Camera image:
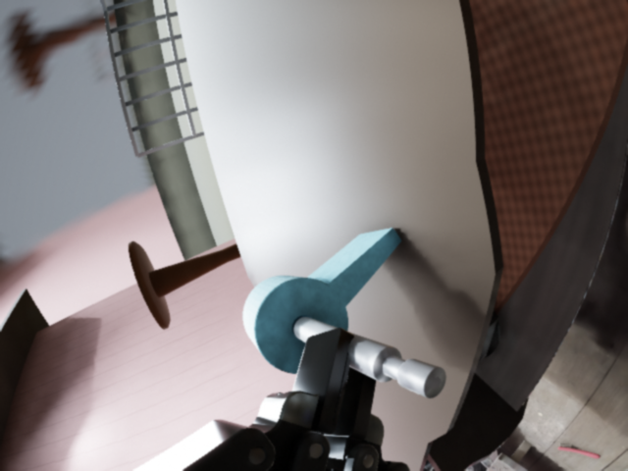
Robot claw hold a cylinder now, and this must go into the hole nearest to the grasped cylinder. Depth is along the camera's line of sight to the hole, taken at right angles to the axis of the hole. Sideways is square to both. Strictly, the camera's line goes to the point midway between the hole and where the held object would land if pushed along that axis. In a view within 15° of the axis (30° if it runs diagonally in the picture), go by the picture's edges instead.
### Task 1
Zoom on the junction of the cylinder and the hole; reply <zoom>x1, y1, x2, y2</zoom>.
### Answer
<zoom>270, 280, 370, 380</zoom>
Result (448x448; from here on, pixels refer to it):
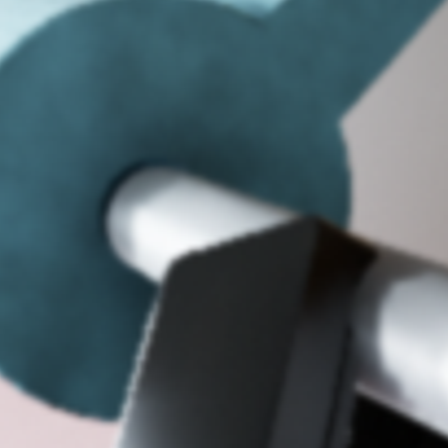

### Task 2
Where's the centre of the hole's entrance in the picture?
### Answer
[153, 214]

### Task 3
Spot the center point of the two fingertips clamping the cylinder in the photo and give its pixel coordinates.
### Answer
[334, 284]

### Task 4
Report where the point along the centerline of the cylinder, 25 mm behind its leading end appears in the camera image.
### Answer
[261, 267]

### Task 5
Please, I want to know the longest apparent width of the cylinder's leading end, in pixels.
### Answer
107

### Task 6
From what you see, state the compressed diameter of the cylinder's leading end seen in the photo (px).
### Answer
96

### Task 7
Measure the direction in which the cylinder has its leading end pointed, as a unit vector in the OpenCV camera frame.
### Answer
[-0.43, 0.08, 0.90]

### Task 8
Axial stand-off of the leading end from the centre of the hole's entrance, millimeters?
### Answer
2 mm

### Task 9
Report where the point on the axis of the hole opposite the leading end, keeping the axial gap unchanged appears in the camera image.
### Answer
[160, 217]

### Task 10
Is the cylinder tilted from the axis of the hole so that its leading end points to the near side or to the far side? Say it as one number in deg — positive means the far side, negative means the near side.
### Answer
-3.9

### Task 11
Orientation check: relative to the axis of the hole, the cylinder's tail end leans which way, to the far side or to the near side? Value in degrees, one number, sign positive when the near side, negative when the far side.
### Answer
-3.9

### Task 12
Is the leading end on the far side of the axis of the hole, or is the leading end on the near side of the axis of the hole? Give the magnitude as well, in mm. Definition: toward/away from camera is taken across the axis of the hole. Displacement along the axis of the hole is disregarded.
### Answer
0 mm
